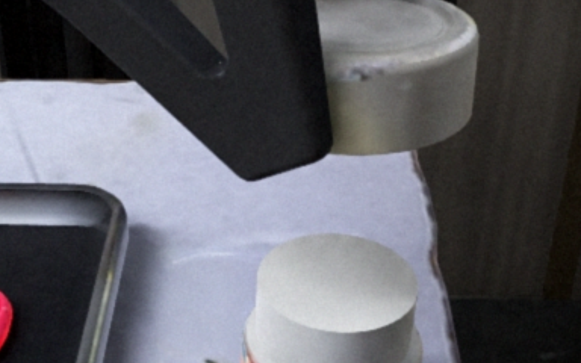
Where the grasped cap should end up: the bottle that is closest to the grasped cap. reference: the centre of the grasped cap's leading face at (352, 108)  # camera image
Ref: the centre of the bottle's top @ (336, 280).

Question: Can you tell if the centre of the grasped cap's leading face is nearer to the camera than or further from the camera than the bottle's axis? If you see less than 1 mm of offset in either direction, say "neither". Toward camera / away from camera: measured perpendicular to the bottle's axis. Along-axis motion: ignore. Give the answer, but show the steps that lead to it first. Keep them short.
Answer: Lower end at (352, 108), bottle at (336, 280)
Gap along the axis ≈ 28.8 mm
Pushed straight on, it lands at (343, 273)
Its miss has a component of 6.7 px further from the camera
Scale that way ≈ 4.0 px/mm
Offset = 6.7 / 4.0 = 1.7 mm
So: Further
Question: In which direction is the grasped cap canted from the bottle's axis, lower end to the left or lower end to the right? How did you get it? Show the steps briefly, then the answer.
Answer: Lower end at (352, 108)
10 mm back along its center line: (353, 39)
If it were straight, that would be at (356, 41)
The difference has a component of 3.4 px to the left
At about 7.56 px/mm, that's 3.4 / 7.56 = 0.4 mm
Its top leans asin(0.4 / 10) = 2° that way, so its lower end points to the right
So: Right
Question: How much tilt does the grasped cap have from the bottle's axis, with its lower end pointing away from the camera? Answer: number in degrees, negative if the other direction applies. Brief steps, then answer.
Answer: Lower end at (352, 108)
10 mm back along its center line: (353, 39)
If it were straight, that would be at (356, 41)
The difference has a component of 3.0 px further from the camera
At about 3.2 px/mm, that's 3.0 / 3.2 = 0.9 mm
Its top leans asin(0.9 / 10) = 5° that way, so its lower end points nearer to the camera
So: -5
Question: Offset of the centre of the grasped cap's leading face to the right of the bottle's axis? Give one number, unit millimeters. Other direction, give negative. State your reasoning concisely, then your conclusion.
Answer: Lower end at (352, 108), bottle at (336, 280)
Gap along the axis ≈ 28.8 mm
Pushed straight on, it lands at (343, 273)
Its miss has a component of 6.2 px to the right
Scale that way ≈ 6.61 px/mm
Offset = 6.2 / 6.61 = 0.9 mm
So: 0.9
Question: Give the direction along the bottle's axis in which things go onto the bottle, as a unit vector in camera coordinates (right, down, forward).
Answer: [0.02, 0.83, 0.55]
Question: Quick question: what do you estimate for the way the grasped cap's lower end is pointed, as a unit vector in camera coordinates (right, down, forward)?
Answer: [0.06, 0.88, 0.46]
